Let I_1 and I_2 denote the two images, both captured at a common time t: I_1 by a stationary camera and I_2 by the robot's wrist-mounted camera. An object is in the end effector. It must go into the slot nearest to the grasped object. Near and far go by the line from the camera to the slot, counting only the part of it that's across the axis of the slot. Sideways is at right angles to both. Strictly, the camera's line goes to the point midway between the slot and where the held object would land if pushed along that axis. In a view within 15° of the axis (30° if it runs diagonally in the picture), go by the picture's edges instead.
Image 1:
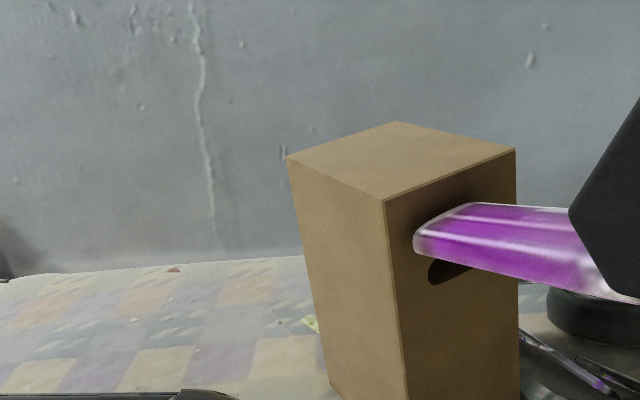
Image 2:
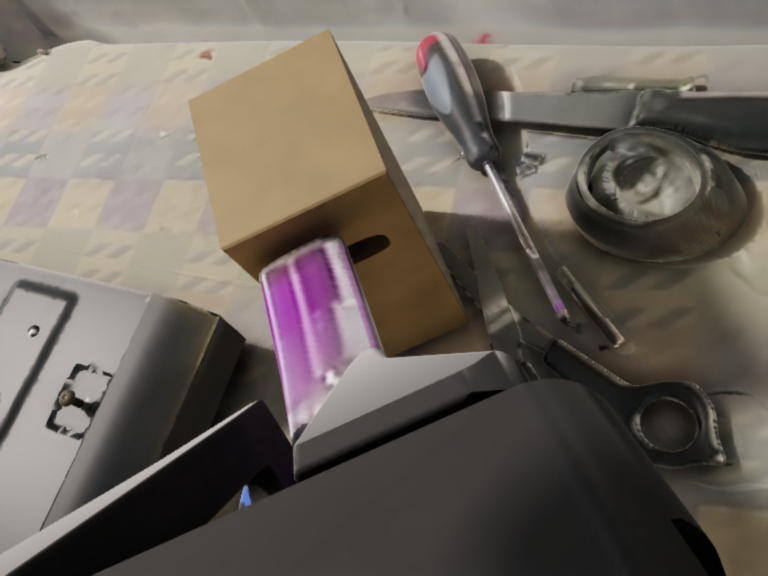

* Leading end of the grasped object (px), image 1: (446, 226)
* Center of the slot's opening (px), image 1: (463, 258)
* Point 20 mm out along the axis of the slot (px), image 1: (524, 288)
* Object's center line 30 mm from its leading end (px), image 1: (551, 241)
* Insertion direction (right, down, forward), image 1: [-0.49, -0.26, 0.83]
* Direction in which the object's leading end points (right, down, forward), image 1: [-0.47, -0.05, 0.88]
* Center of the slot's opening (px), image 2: (346, 257)
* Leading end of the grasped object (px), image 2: (300, 257)
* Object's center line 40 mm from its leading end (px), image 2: (332, 384)
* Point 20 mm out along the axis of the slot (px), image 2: (367, 321)
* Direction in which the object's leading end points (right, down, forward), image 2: [-0.25, -0.69, 0.68]
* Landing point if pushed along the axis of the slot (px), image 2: (297, 246)
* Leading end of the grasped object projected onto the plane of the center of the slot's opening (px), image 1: (436, 222)
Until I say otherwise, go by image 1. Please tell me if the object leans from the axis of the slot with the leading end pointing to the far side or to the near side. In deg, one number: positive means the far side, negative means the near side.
7
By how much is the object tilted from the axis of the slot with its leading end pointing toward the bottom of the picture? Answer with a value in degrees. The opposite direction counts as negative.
11
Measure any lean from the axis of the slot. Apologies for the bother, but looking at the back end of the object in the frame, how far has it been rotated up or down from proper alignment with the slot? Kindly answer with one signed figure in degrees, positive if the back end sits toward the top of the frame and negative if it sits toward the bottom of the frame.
+11°
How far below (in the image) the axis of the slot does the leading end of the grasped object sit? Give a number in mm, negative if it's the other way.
-5
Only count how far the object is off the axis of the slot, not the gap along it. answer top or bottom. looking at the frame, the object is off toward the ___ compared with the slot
top
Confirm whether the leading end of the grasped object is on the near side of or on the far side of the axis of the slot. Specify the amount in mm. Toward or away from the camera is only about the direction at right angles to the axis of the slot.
Near side, 15 mm
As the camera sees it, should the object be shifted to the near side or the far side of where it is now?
the far side
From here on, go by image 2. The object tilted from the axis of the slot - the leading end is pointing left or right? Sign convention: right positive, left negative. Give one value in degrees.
1
